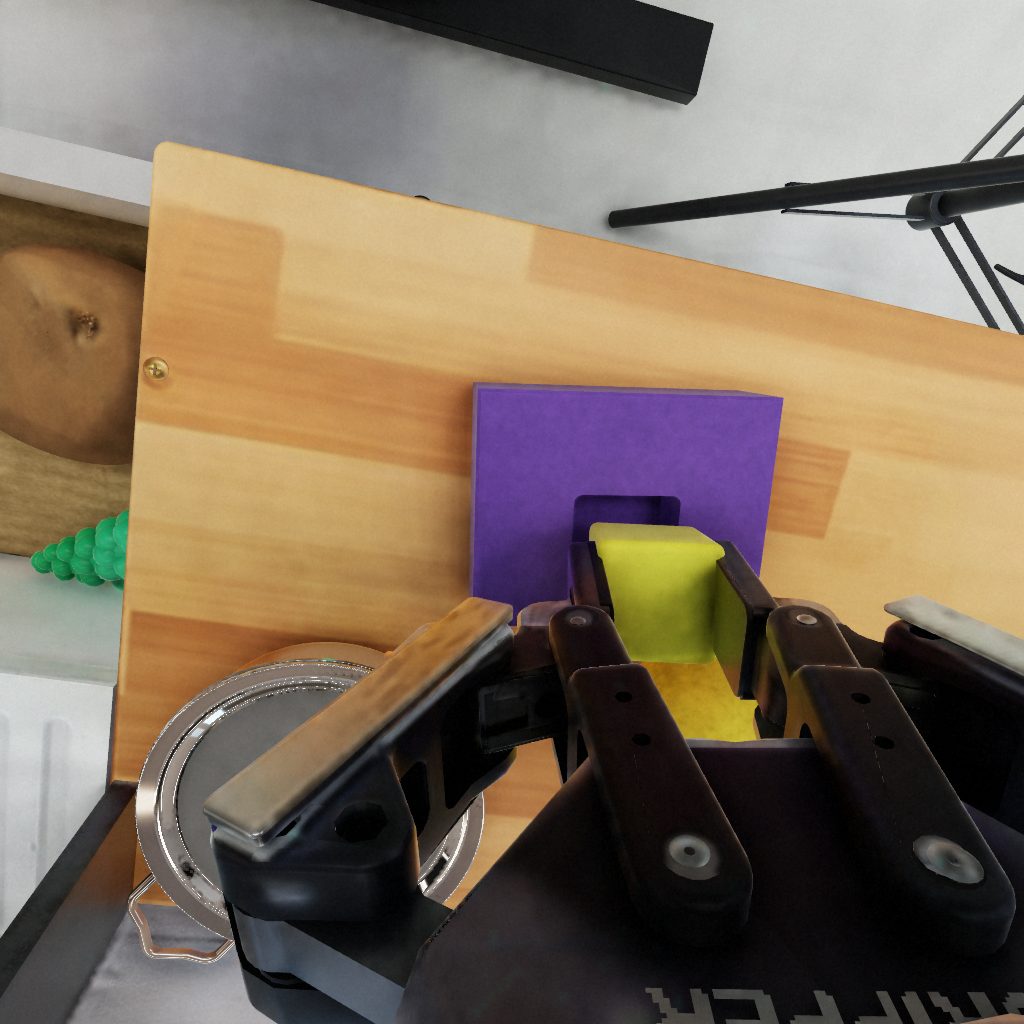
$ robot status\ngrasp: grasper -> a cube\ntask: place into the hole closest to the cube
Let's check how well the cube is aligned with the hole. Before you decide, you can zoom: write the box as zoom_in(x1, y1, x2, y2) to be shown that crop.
zoom_in(480, 440, 770, 730)
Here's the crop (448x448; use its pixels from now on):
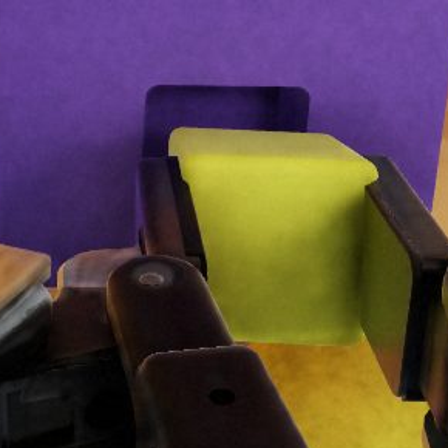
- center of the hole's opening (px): x=222, y=166
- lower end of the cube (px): x=246, y=209
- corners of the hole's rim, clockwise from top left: x=146, y=84, x=311, y=87, x=295, y=244, x=136, y=244
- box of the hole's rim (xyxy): [136, 84, 311, 244]
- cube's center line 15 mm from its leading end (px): x=260, y=230
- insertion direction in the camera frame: [-0.10, -0.25, 0.96]
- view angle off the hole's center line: 23.2 degrees
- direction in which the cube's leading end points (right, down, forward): [0.03, -0.14, 0.99]
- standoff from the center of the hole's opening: 6.7 mm
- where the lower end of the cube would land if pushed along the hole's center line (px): x=235, y=197
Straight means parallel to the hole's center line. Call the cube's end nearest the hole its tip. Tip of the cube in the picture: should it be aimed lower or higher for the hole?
higher
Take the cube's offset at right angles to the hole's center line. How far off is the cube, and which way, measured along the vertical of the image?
6.0 mm toward the bottom
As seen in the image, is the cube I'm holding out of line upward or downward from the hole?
downward
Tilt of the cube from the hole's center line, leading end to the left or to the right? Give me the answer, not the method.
right
